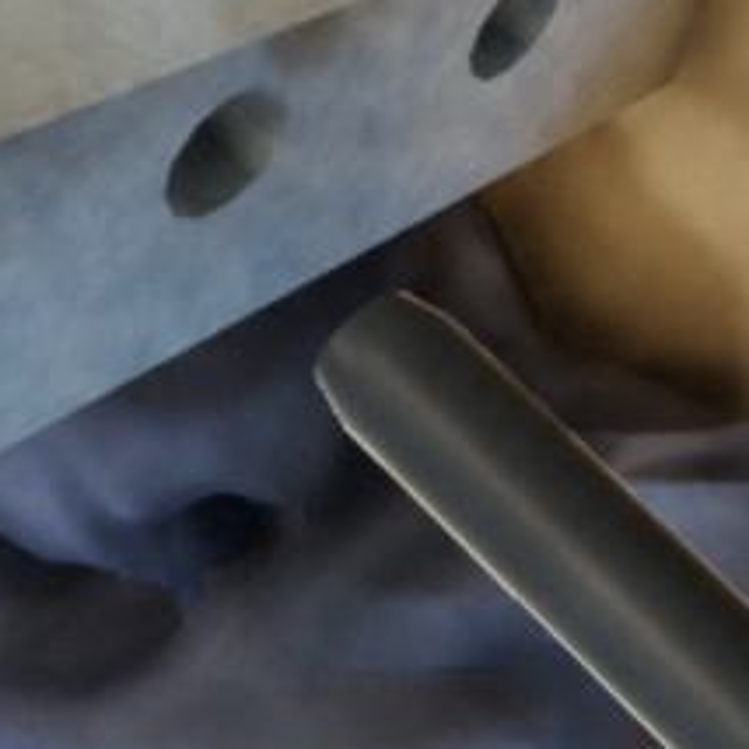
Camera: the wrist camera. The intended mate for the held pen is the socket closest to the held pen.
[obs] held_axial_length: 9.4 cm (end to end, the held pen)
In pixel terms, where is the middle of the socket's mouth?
(228, 153)
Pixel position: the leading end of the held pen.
(361, 337)
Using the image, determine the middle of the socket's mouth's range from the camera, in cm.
13.9 cm
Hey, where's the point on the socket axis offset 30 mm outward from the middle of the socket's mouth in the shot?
(517, 394)
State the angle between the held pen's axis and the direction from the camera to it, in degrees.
69 degrees
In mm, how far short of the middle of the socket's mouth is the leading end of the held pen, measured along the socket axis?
18.9 mm
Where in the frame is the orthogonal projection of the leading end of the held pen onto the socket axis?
(406, 302)
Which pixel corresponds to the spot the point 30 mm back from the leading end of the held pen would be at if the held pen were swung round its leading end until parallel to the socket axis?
(673, 601)
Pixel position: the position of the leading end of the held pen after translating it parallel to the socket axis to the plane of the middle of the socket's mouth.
(180, 183)
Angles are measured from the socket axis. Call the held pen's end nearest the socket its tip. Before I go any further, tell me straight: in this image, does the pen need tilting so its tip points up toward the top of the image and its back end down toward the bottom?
No
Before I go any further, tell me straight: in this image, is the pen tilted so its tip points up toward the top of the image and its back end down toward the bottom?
Yes
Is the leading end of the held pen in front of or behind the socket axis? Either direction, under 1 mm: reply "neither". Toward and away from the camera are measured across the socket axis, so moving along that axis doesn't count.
In front
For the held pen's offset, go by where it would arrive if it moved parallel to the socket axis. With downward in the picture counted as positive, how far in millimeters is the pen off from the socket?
+4.1 mm
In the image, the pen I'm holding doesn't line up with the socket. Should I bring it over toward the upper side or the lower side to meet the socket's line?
upper
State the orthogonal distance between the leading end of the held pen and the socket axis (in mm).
4.7 mm
